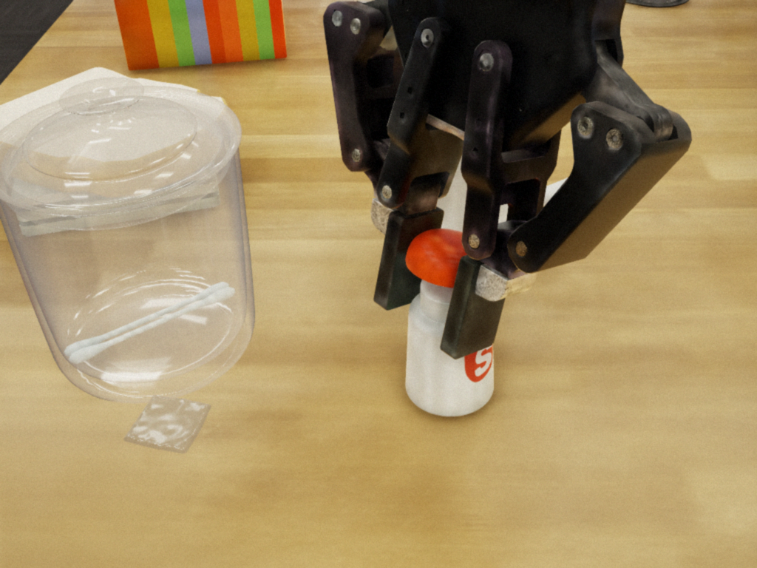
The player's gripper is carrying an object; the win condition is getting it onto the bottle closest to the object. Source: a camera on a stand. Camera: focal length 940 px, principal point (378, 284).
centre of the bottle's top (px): (450, 284)
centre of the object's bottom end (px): (446, 268)
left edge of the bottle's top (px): (419, 283)
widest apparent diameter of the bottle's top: 62 px
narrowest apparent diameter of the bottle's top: 37 px
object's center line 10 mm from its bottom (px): (451, 243)
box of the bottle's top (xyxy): [420, 266, 481, 303]
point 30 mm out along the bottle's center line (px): (451, 214)
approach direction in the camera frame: [0.04, 0.80, 0.60]
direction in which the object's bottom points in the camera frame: [-0.15, 0.87, 0.47]
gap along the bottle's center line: 8.3 mm
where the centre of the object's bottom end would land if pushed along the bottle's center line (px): (446, 287)
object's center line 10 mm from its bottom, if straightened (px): (446, 245)
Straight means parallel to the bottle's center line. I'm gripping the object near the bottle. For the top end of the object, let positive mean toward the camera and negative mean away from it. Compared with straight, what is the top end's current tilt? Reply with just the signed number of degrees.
-9.3
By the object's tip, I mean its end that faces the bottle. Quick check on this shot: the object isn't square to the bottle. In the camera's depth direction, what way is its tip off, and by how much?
Toward the camera, 9.3°
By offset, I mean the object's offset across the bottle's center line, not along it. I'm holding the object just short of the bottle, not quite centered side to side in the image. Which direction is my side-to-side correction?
Rightward.
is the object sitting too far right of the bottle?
no
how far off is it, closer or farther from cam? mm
closer, 1.8 mm
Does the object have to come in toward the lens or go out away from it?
out
